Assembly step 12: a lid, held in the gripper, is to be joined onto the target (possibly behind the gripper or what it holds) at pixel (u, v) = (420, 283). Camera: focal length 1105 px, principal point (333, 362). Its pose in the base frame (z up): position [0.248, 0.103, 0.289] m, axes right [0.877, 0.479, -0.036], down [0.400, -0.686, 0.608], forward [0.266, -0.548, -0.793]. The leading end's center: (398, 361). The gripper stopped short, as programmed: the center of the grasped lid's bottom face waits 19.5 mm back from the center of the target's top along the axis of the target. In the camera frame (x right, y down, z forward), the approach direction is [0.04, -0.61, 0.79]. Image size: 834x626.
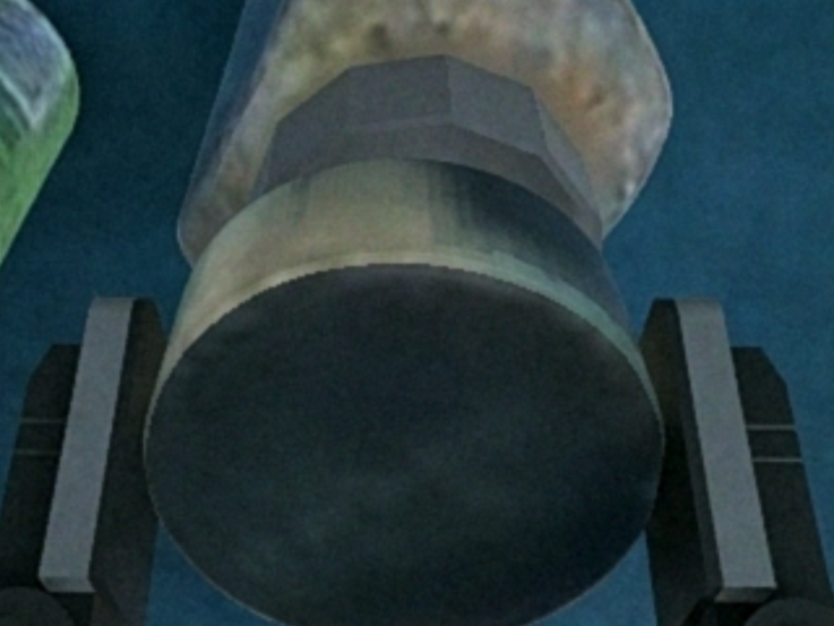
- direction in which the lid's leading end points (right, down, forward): [0.04, -0.59, 0.80]
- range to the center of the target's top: 16.6 cm
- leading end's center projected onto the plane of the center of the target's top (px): (397, 282)
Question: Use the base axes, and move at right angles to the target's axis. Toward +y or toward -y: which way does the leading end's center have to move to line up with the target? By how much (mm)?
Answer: 1.5 mm +y
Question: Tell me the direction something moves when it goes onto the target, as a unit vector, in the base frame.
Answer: [0.00, 0.00, -1.00]
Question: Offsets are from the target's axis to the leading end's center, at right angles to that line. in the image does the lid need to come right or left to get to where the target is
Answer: right
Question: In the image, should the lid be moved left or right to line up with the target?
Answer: Right
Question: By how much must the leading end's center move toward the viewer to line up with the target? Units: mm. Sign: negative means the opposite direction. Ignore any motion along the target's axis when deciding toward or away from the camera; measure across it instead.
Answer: -0.4
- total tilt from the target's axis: 1°
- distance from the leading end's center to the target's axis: 3.4 mm
